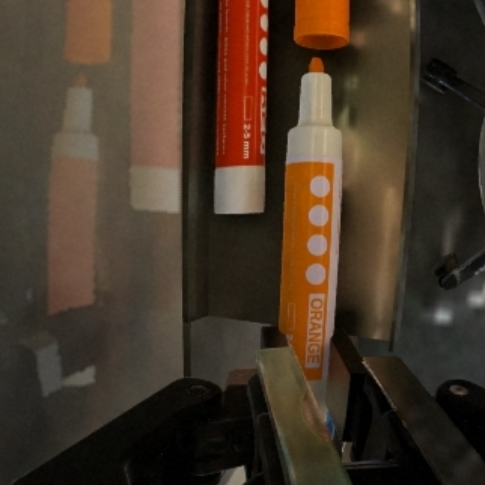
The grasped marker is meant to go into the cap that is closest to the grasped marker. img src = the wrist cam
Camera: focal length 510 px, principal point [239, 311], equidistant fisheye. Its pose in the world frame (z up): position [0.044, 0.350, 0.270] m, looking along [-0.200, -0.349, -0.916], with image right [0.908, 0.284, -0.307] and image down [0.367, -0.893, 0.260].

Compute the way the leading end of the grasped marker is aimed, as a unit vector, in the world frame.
[-0.32, 0.93, -0.16]

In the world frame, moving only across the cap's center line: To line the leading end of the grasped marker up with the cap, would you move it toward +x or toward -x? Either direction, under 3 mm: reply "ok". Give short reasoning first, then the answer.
Move to the right ≈ 1.6 mm, along [0.95, 0.28, -0.16]
Move further from the camera ≈ 4.3 mm, along [-0.14, -0.10, -0.99]
x: 1.6 × 0.95 + 4.3 × -0.14 = 0.9 mm
Answer: ok

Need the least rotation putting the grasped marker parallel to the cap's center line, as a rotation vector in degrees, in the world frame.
[6, 2, -2]

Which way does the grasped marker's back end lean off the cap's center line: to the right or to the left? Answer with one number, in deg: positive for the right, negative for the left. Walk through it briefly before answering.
Leading end at [316, 58]
50 mm back along its center line: [315, 211]
If it were straight, that would be at [312, 212]
The difference has a component of 2.6 px to the right
At about 3.21 px/mm, that's 2.6 / 3.21 = 0.8 mm
Its back end leans asin(0.8 / 50) = 1° that way, so its leading end points to the left
Answer: +1

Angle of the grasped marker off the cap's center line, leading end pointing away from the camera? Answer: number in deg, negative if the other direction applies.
+6

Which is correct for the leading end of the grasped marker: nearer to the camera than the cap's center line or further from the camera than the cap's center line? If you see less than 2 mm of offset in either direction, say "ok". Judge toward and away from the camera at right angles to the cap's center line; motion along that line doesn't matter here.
Nearer

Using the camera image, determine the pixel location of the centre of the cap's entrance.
[321, 41]

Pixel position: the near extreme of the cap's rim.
[321, 35]

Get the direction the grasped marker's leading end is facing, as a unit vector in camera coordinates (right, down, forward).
[0.03, -0.99, -0.12]

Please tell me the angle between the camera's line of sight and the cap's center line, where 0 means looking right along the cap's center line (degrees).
72°

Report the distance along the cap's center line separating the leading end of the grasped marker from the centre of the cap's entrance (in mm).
7.3 mm

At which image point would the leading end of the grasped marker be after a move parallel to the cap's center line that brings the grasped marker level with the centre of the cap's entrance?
[316, 37]

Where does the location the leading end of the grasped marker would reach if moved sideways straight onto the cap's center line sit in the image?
[321, 62]
